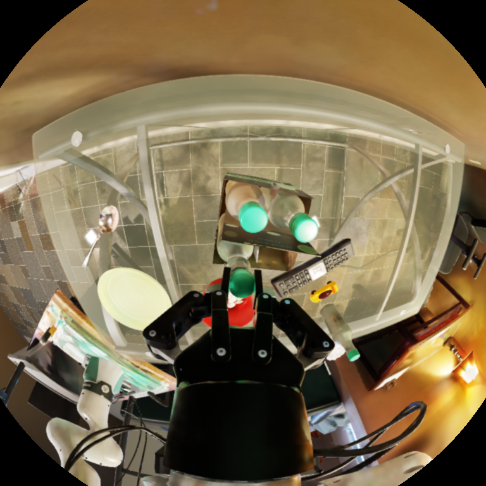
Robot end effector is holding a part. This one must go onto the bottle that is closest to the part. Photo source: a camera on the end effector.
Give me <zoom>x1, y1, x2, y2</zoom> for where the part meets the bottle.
<zoom>190, 220, 290, 320</zoom>
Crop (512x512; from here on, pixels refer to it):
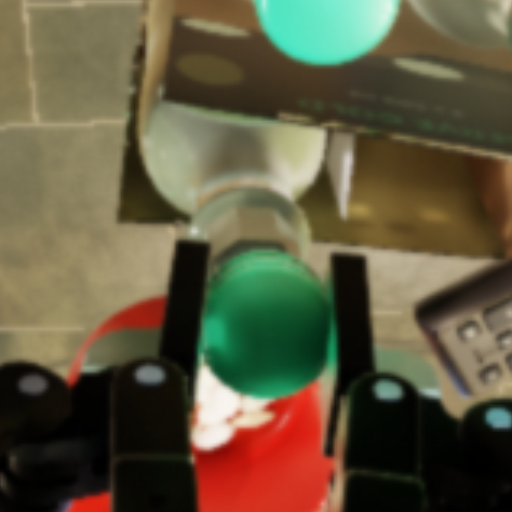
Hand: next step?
Tilt the part's back end 20 degrees away from the camera, pivoting on its leading end. Move the part 1.3 mm left and 4.4 mm toward the camera. Then guide it straight on.
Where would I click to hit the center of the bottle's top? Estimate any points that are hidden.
(253,281)
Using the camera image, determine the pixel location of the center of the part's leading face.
(265,312)
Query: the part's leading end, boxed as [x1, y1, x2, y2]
[200, 249, 329, 373]
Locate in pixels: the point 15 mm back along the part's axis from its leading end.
(267,334)
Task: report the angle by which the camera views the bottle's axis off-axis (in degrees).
35 degrees
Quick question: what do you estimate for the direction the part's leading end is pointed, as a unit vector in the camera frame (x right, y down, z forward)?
[-0.04, -0.09, 1.00]
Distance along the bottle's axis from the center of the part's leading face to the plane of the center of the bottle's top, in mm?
5.2 mm
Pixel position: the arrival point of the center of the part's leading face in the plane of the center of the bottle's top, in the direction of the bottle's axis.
(262,297)
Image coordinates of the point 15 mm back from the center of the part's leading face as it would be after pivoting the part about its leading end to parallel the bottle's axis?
(272,358)
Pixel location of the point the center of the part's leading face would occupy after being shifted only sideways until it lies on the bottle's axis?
(255,295)
